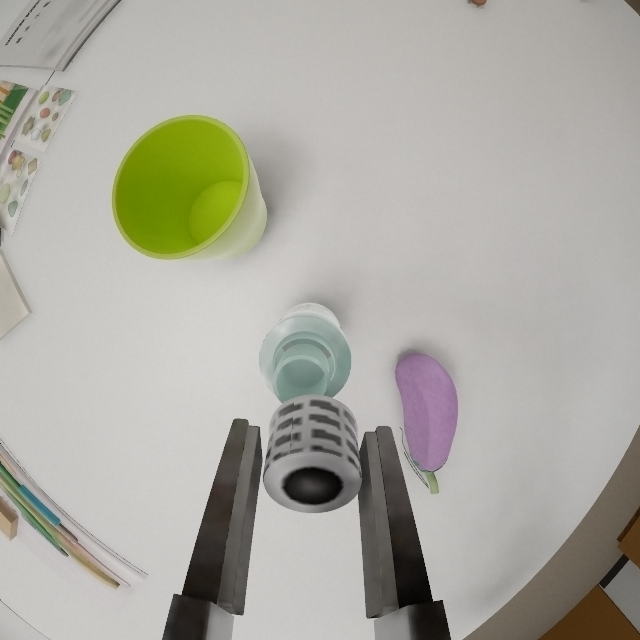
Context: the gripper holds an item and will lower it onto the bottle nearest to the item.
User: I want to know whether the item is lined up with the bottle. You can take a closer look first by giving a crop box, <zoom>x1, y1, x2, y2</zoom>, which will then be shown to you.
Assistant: <zoom>190, 310, 430, 550</zoom>
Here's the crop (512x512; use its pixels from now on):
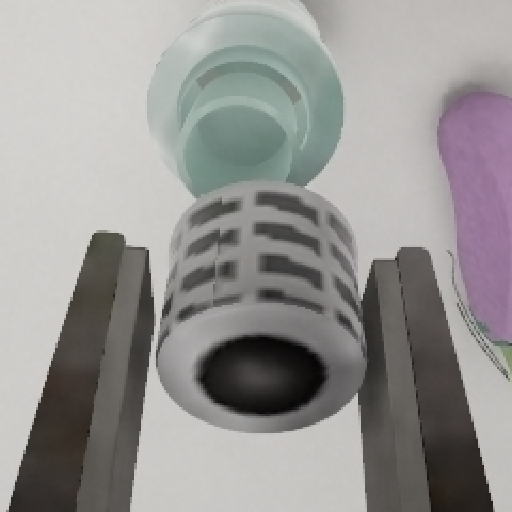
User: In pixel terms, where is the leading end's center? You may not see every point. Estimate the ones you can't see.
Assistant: [263, 258]
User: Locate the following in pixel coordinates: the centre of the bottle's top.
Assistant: [237, 157]
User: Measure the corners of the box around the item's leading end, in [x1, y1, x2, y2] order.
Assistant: [169, 180, 356, 323]
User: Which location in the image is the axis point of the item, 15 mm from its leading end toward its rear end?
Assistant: [261, 330]
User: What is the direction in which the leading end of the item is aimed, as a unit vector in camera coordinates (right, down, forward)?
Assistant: [0.00, -0.34, 0.94]
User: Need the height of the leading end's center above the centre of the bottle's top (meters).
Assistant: 0.0135
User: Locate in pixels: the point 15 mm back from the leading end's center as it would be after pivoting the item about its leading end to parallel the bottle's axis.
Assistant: [261, 308]
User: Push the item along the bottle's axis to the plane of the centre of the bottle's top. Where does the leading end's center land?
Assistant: [264, 222]
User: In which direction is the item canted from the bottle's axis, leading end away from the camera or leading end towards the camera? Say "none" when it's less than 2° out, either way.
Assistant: Towards
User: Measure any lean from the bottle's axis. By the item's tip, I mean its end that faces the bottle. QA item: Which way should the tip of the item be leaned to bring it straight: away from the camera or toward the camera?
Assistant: The tip should be leaned 13.7° away from the camera.
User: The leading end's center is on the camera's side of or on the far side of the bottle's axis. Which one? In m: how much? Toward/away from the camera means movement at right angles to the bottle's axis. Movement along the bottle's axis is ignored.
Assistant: 0.0109 m to the far side
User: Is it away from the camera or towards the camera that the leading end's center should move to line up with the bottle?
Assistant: Towards
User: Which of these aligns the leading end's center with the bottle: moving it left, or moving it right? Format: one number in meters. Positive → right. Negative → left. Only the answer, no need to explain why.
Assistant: -0.0051
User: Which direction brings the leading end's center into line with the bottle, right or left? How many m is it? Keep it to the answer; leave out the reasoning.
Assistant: 0.0051 m left
